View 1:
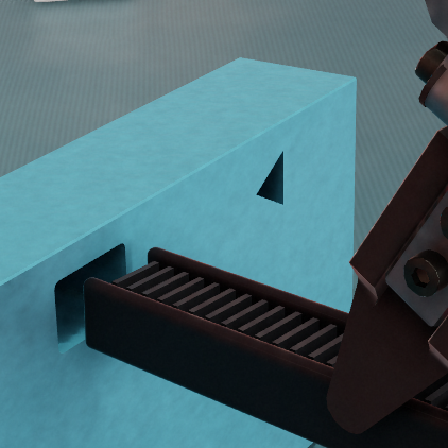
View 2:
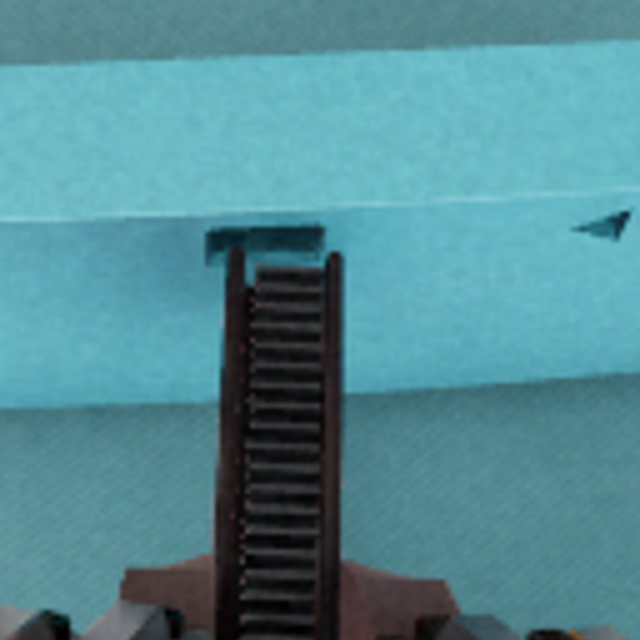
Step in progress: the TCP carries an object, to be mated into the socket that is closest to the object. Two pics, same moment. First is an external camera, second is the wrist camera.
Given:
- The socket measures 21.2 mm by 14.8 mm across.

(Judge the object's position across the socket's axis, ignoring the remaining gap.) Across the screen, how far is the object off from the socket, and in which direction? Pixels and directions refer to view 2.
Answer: 3.0 mm to the right
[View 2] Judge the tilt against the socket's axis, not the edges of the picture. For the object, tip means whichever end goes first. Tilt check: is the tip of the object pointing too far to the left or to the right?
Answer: right
